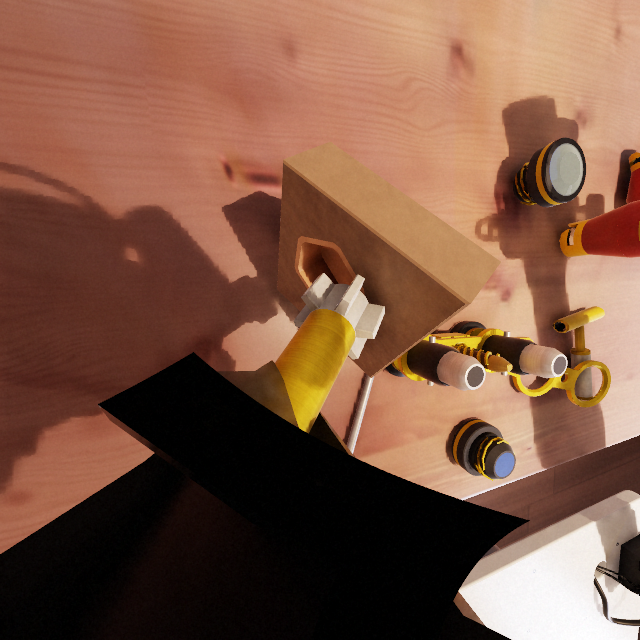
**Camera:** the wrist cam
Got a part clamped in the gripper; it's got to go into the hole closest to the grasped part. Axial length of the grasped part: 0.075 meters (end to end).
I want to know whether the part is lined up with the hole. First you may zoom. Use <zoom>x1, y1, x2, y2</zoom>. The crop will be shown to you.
<zoom>160, 180, 470, 490</zoom>
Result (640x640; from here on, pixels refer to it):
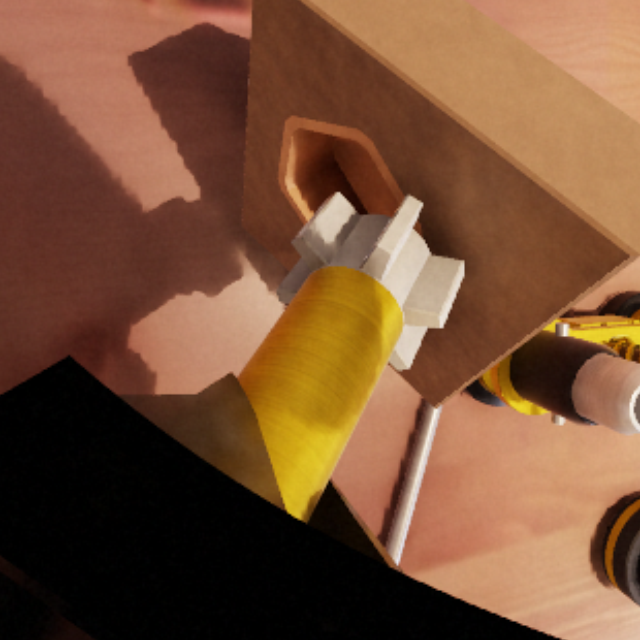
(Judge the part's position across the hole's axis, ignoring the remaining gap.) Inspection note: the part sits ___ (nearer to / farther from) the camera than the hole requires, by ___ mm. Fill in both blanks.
Nearer to, 11.9 mm
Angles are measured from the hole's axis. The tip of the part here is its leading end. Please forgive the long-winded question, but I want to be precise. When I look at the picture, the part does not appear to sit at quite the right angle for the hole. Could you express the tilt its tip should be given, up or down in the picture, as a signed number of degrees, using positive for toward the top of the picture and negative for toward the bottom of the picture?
-11°
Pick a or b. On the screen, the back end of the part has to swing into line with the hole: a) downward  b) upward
b
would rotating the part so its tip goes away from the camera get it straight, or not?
no
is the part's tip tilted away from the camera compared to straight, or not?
yes
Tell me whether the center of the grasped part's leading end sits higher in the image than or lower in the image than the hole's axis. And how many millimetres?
14.6 mm lower
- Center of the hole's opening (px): (342, 205)
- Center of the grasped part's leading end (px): (384, 255)
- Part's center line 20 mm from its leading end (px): (347, 318)
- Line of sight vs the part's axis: 42°
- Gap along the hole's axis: 7.6 mm
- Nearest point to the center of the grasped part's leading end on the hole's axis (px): (320, 221)
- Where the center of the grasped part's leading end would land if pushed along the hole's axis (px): (406, 236)
